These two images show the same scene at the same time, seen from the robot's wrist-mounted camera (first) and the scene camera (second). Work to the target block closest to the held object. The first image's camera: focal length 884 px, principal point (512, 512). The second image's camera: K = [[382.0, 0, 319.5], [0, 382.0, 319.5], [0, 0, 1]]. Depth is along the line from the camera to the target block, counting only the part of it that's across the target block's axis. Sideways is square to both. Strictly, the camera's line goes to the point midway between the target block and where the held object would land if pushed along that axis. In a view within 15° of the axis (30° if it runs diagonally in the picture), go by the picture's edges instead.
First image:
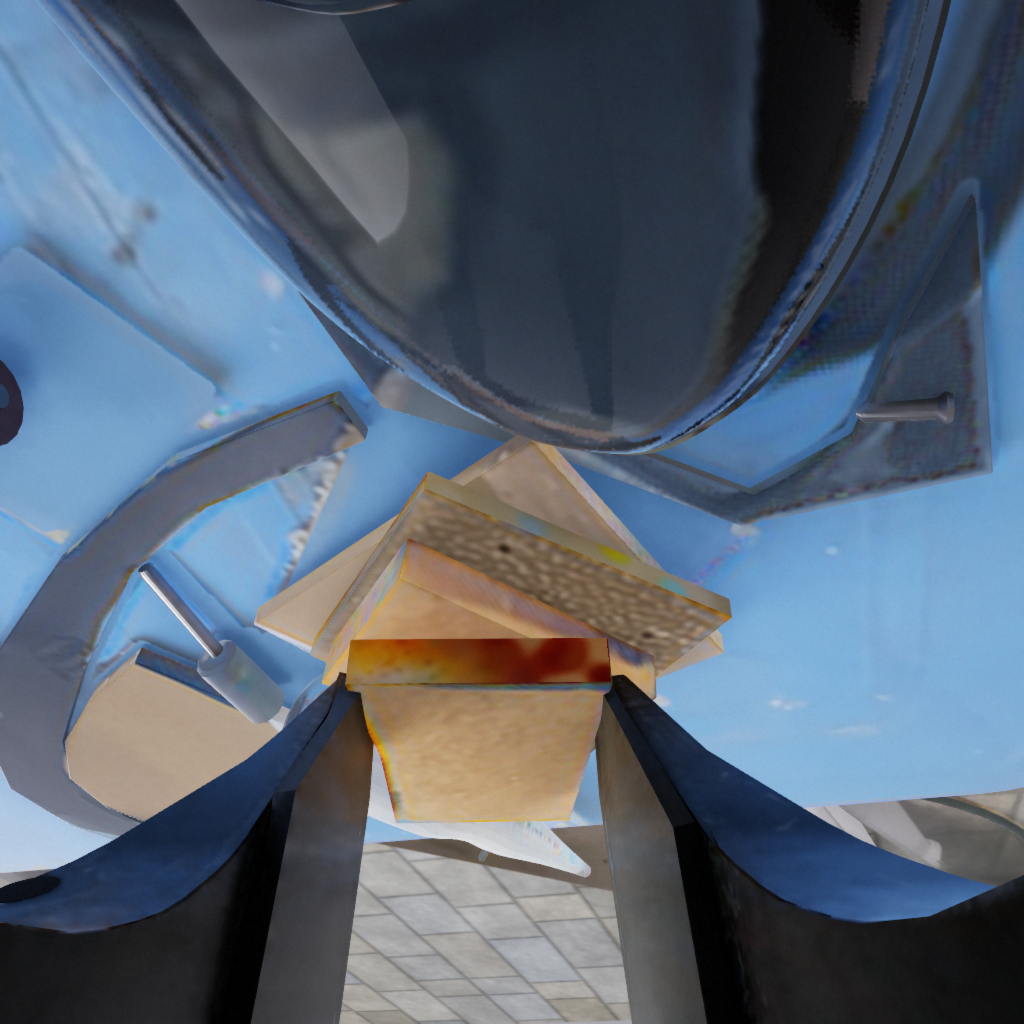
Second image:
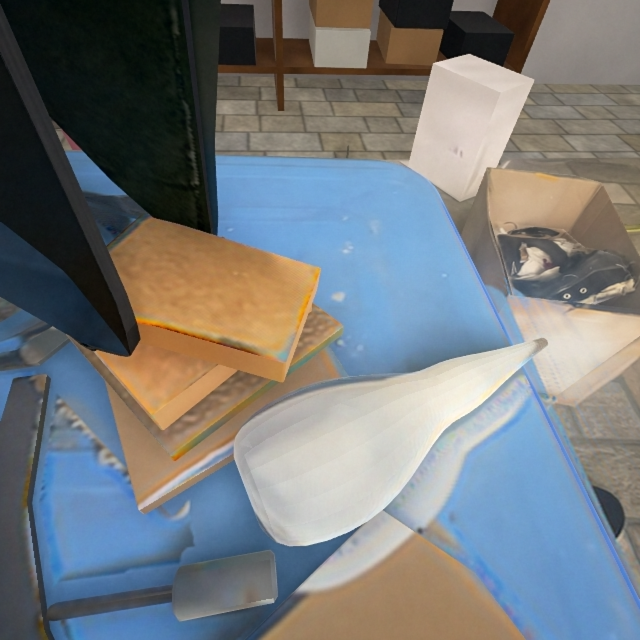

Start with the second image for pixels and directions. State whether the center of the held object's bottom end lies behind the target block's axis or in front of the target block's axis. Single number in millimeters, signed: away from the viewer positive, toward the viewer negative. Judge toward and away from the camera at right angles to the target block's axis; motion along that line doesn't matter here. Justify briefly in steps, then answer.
The second image: leading end at (203, 302), target block at (203, 309)
The first image: leading end at (481, 721), target block at (494, 687)
Let g be the gap along the axis, d the offset away from the second image's camera, and s the offset to the right in the second image
s ≈ 0.7 mm
In the second image it looks 1.8 mm out along the axis: 0.67 g + 0.74 d = 1.8
In the first image it looks 6.0 mm out along the axis: 0.84 g - 0.35 d + 0.42 s = 6.0
Solving: g = 5.7 mm, d = -2.7 mm
So: -2.7

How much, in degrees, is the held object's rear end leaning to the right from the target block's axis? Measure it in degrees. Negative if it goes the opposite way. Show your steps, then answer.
Leading end at (203, 302)
10 mm back along its center line: (200, 273)
If it were straight, that would be at (195, 275)
The difference has a component of 4.7 px to the right
At about 4.27 px/mm, that's 4.7 / 4.27 = 1.1 mm
Its rear end leans asin(1.1 / 10) = 6° that way, so its leading end points to the left
So: +6

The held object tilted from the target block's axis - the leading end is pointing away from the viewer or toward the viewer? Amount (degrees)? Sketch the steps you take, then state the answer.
If it were straight, the held object would be seen about 43° from end-on
It's seen about 45° from end-on
Its rear end leans 45 - 43 = 2° away from the viewer, so its leading end points toward the viewer
So: toward, 2°

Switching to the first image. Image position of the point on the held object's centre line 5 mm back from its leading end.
(481, 747)

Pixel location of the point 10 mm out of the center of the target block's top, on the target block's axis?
(489, 737)

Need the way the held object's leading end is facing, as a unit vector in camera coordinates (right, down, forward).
[-0.02, -0.76, 0.65]

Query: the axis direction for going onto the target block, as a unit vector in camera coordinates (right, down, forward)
[0.07, -0.71, 0.70]

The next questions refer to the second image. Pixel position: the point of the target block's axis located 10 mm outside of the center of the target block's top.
(195, 284)

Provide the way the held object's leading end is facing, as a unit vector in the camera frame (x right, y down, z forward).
[-0.14, 0.67, 0.73]

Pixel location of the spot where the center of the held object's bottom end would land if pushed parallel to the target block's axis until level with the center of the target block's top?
(207, 316)

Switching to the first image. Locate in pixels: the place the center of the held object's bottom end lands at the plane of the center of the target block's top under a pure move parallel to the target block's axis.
(484, 693)

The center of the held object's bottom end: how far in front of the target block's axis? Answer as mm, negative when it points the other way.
-2.2

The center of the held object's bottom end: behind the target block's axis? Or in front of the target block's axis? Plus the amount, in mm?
behind, 2.2 mm

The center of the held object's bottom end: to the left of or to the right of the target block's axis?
left

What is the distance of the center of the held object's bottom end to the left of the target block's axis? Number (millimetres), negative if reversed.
+1.7
